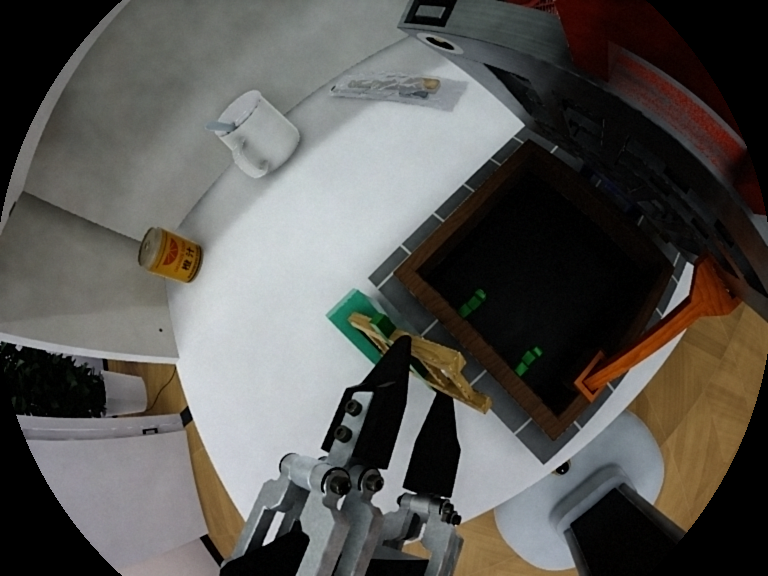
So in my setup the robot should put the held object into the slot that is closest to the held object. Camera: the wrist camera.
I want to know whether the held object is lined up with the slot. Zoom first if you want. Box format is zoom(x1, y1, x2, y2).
zoom(290, 260, 510, 480)
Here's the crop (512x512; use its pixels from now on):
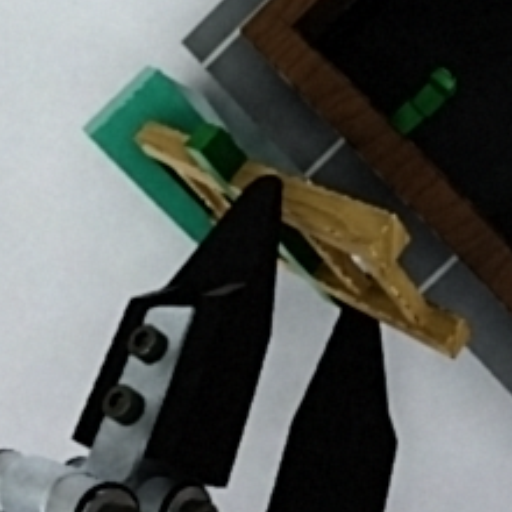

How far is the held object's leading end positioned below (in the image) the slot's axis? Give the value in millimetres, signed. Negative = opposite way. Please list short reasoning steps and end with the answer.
Leading end at [186, 178], slot at [191, 178]
Gap along the axis ≈ 5.1 mm
Pushed straight in, it lands at [181, 174]
Its miss has a component of 4.4 px toward the top of the picture
Scale that way ≈ 3.26 px/mm
Offset = 4.4 / 3.26 = 1.3 mm
Answer: -1.3

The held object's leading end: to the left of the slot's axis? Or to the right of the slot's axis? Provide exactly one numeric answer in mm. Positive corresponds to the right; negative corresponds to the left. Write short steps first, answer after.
Leading end at [186, 178], slot at [191, 178]
Gap along the axis ≈ 5.1 mm
Pushed straight in, it lands at [181, 174]
Its miss has a component of 9.6 px to the left
Scale that way ≈ 3.23 px/mm
Offset = 9.6 / 3.23 = 3.0 mm
Answer: -3.0

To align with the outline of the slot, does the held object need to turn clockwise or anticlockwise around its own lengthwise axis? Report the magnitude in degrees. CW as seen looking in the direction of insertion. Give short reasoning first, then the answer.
Across its leading end, its midline runs from [178, 187] to [194, 169]
Matched to the slot, that would run from [178, 187] to [194, 169]
So it's rolled about 0°
Answer: 0 deg

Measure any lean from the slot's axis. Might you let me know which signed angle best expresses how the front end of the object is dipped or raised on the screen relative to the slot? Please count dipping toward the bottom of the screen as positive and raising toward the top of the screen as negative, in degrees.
-2°

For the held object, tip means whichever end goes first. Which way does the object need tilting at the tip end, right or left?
Right

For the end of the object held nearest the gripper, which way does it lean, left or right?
right

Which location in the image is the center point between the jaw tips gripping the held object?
[326, 237]

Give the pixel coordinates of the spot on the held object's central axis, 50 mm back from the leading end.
[293, 232]

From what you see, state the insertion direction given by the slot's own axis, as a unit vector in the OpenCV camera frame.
[-0.35, -0.06, 0.94]

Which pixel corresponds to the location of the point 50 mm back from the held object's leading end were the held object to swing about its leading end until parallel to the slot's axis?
[256, 231]

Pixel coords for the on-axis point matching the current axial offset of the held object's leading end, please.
[196, 182]
